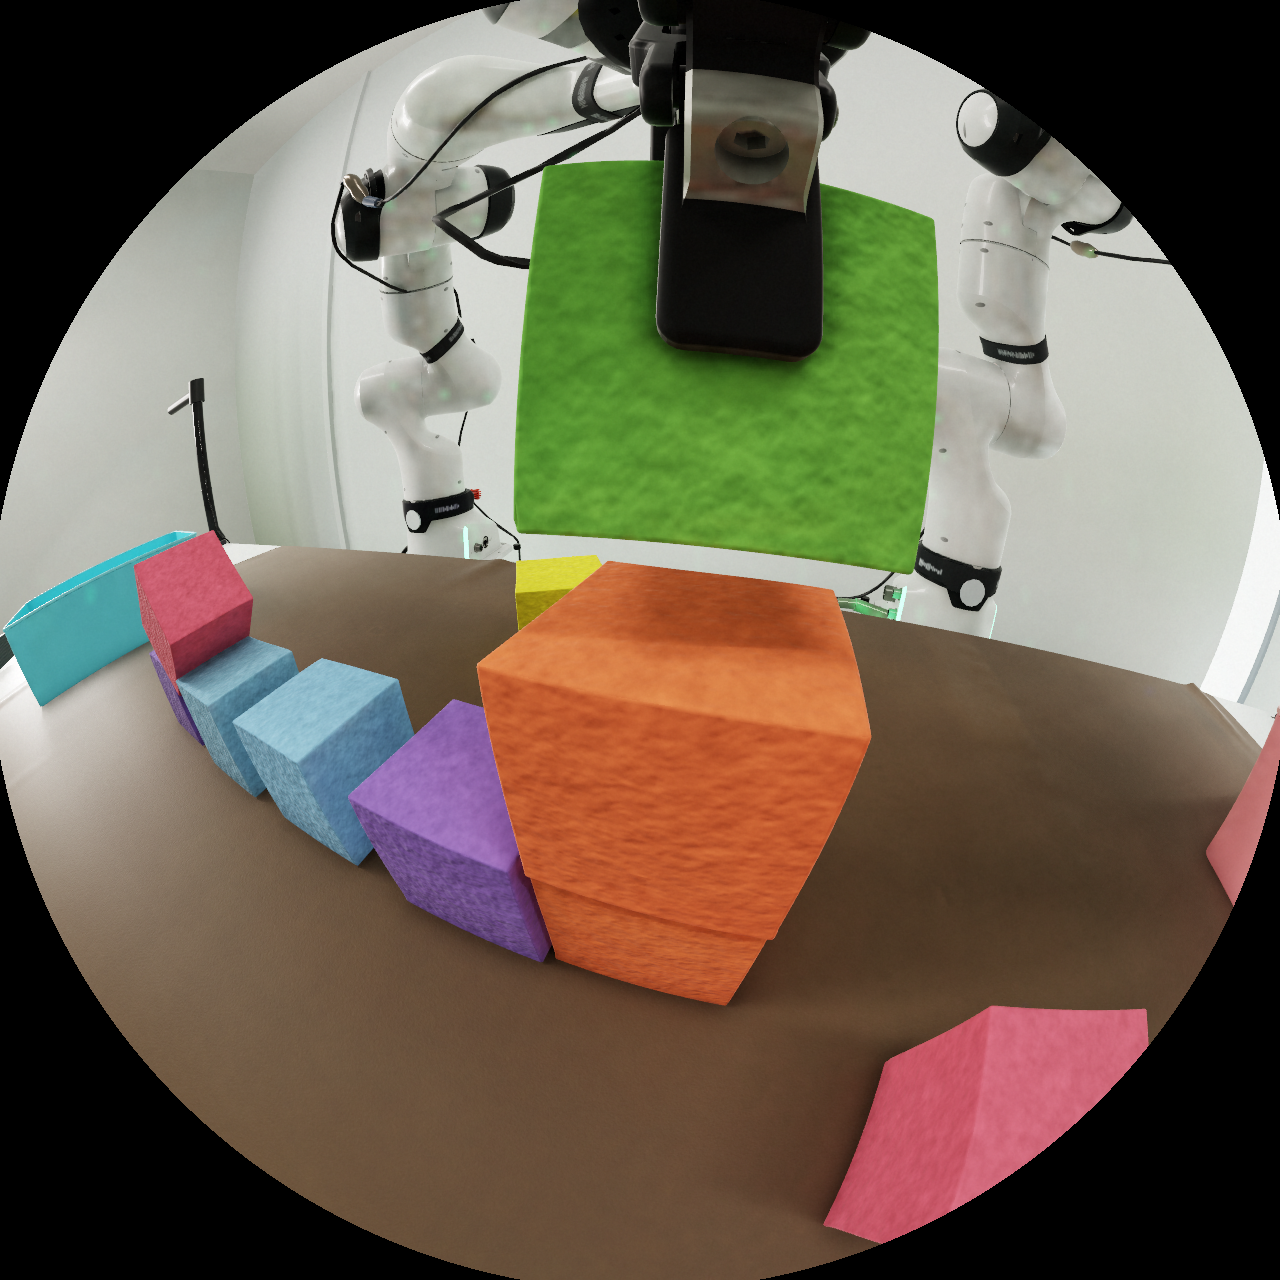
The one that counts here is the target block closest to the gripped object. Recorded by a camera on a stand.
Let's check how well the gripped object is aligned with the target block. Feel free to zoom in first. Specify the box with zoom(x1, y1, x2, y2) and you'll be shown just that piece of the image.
zoom(290, 260, 1070, 1040)
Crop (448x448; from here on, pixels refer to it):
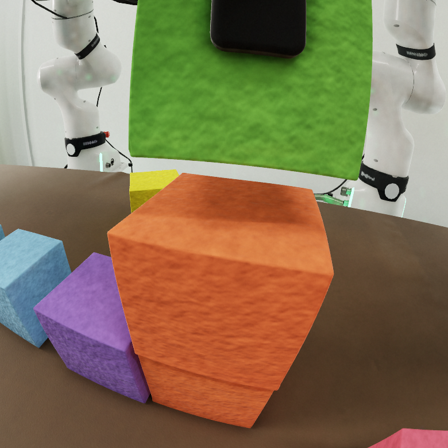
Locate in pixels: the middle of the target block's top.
(234, 205)
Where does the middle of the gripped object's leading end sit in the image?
(241, 149)
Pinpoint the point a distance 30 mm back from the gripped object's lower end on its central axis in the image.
(248, 68)
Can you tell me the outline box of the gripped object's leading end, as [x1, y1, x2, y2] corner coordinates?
[128, 136, 358, 182]
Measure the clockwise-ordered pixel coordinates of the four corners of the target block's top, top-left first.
(104, 232), (182, 171), (314, 188), (338, 274)
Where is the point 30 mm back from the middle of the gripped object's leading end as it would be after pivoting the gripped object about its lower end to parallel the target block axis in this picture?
(245, 67)
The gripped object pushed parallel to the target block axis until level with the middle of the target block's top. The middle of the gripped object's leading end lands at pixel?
(238, 194)
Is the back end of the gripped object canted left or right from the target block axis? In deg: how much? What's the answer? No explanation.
right, 2°
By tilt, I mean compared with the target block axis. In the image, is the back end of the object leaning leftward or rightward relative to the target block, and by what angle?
Rightward, 2°
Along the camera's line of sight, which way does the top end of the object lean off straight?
Away from the camera
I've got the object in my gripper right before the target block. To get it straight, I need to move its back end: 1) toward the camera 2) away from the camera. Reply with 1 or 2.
1
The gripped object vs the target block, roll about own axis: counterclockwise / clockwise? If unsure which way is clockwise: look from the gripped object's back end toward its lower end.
counterclockwise
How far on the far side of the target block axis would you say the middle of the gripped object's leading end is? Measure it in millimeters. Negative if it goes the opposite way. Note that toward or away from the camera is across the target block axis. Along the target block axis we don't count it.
+11
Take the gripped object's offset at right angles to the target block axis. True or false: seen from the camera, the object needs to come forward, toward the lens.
True
